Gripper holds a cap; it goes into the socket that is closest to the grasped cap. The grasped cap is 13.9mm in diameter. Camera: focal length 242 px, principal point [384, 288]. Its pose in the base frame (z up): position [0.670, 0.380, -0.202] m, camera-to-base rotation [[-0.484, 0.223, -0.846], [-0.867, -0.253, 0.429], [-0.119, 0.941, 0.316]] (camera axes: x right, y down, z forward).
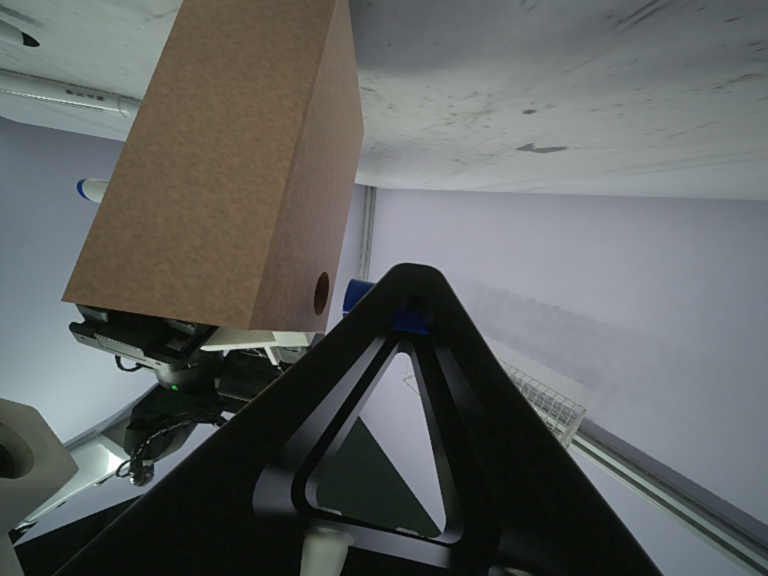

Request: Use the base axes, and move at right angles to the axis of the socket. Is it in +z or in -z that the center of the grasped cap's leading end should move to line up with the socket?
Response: -z

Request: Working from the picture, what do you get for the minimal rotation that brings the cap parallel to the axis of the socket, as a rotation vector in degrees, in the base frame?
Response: [2, -1, -1]

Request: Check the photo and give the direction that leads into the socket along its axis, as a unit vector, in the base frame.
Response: [0.40, 0.92, 0.00]

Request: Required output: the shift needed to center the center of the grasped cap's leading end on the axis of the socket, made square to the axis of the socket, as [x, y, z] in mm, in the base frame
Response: [1.4, -0.6, -1.0]

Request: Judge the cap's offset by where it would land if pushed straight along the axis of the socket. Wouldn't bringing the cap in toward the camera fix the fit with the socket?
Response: Yes

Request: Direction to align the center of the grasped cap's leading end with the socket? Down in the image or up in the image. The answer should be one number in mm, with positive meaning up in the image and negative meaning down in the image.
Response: 0
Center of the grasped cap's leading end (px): [348, 298]
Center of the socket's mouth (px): [322, 293]
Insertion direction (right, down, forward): [-0.99, -0.14, 0.05]
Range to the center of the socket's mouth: 8.2 cm
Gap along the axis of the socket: 8 mm
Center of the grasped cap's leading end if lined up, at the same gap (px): [347, 297]
